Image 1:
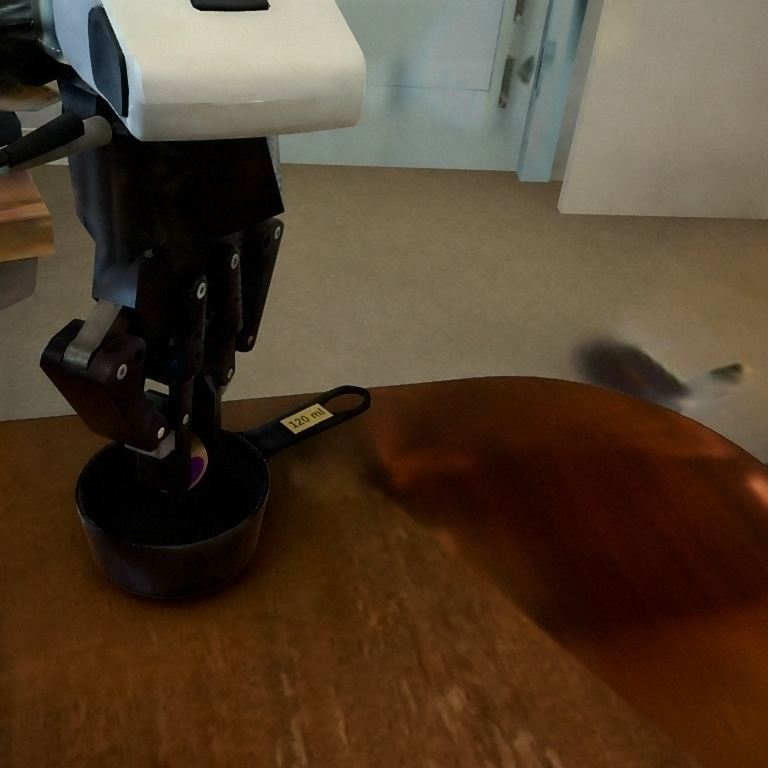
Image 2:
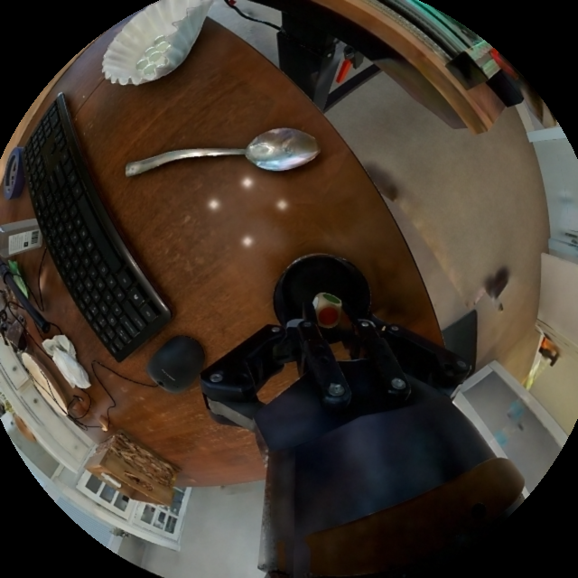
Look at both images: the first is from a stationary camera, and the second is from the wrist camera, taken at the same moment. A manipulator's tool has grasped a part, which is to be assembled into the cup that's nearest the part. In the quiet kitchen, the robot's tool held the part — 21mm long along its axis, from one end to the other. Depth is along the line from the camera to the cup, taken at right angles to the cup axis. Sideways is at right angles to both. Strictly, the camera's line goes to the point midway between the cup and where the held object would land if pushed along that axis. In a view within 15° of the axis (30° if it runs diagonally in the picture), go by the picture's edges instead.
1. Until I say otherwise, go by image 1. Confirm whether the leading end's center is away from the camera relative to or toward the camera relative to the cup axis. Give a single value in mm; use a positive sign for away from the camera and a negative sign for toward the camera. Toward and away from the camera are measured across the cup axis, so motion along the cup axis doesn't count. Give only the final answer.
0.1
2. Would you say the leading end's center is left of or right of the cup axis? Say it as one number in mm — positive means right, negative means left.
0.5
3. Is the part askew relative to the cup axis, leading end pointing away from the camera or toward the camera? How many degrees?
Away, 0.8 degrees
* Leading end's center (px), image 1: (174, 477)
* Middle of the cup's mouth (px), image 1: (173, 481)
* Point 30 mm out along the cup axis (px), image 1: (171, 428)
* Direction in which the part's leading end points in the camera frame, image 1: [-0.12, 0.79, 0.60]
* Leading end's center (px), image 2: (324, 304)
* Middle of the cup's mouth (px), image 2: (323, 303)
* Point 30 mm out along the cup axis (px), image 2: (329, 319)
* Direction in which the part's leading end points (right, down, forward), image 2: [0.01, -0.34, 0.94]
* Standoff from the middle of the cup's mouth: 1.8 mm
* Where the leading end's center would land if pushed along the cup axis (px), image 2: (323, 303)
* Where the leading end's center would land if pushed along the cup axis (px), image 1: (174, 480)
